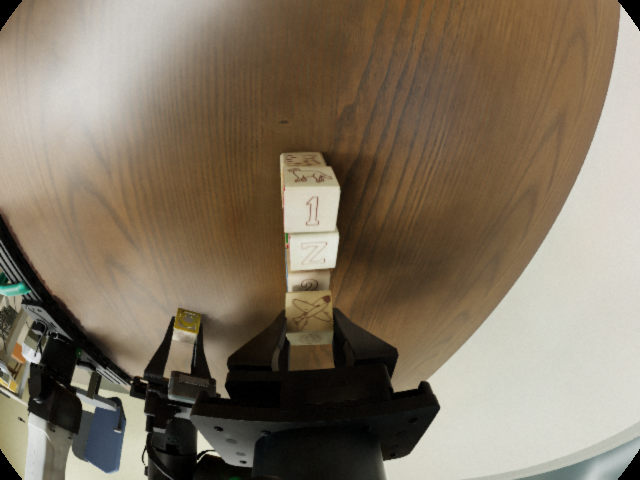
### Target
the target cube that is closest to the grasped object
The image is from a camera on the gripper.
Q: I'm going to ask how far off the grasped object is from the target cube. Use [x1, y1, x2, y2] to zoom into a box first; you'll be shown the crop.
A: [260, 250, 370, 360]
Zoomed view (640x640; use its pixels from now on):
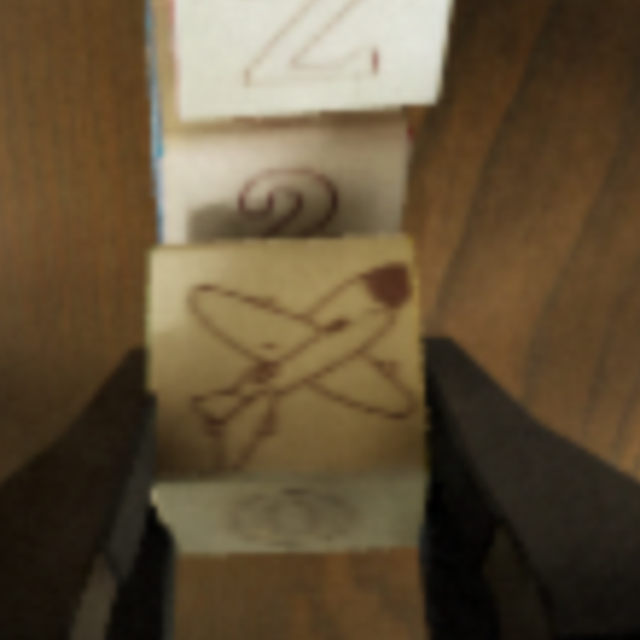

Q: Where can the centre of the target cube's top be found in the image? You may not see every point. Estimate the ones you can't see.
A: [284, 227]

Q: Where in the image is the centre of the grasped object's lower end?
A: [286, 290]

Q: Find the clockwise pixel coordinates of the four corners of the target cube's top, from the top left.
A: [158, 155], [416, 140], [394, 288], [163, 304]

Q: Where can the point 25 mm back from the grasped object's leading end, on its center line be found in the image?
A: [291, 480]

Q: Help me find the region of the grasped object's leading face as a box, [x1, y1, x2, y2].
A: [150, 227, 412, 344]

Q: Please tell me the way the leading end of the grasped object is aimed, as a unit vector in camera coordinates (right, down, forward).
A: [-0.04, -0.77, 0.64]

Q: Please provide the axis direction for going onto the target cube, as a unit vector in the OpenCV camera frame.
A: [-0.15, -0.64, 0.75]

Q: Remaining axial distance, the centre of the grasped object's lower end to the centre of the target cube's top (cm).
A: 0.52 cm

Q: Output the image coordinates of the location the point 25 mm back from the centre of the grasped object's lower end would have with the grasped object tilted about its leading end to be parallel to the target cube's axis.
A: [312, 462]

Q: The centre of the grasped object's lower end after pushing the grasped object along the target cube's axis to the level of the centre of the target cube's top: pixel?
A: [281, 258]

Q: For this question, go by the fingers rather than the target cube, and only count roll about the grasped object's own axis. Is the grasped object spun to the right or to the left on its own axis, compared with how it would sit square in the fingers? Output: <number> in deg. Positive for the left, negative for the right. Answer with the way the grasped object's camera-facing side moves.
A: 1

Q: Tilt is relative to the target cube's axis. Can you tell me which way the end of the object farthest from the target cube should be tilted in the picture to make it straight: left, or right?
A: Right

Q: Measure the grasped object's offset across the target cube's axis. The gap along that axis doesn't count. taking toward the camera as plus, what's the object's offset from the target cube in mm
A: -6.1 mm

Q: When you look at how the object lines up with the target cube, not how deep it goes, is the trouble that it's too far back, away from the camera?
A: Yes

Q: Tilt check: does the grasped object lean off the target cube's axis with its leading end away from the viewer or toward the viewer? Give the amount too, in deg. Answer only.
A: Toward, 10°

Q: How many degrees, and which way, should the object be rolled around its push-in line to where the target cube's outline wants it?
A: 5° clockwise.

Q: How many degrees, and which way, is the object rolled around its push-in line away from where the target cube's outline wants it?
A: 5° counterclockwise.

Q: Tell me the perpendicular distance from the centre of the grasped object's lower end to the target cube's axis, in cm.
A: 0.62 cm
